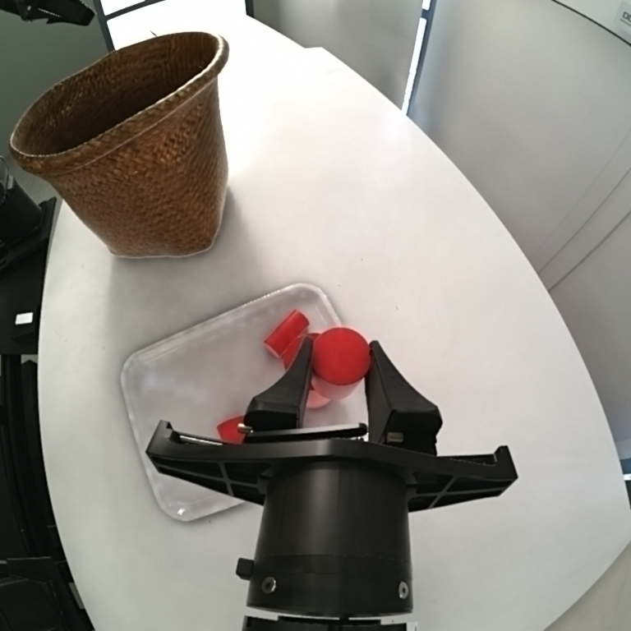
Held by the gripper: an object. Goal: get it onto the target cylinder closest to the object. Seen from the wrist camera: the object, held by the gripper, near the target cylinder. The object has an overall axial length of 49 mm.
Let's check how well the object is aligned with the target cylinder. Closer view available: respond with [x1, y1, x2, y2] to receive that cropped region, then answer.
[200, 250, 390, 440]
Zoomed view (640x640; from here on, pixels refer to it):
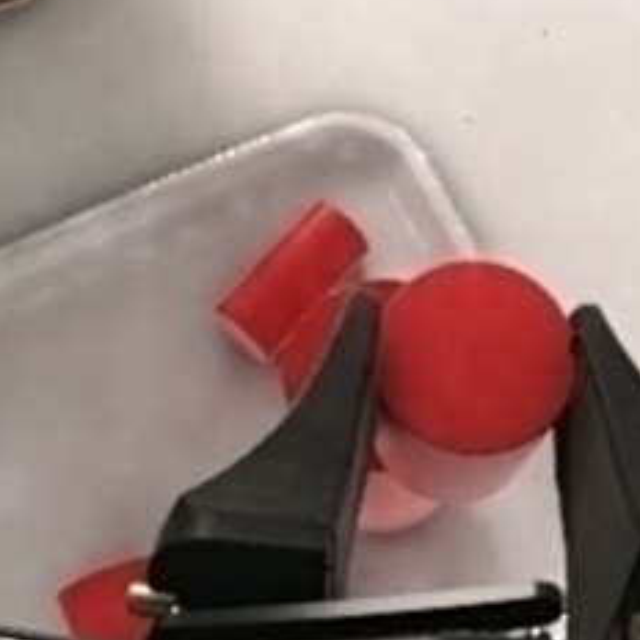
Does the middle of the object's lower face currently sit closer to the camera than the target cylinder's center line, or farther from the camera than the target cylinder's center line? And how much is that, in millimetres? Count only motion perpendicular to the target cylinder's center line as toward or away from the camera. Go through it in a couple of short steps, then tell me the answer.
Bottom at (454, 423), target cylinder at (383, 372)
Gap along the axis ≈ 4.5 mm
Pushed straight on, it lands at (452, 428)
Its miss has a component of 44.4 px closer to the camera
Scale that way ≈ 4.4 px/mm
Offset = 44.4 / 4.4 = 10.1 mm
Answer: Closer, 10.1 mm
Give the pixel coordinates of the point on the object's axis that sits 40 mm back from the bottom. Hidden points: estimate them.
(471, 369)
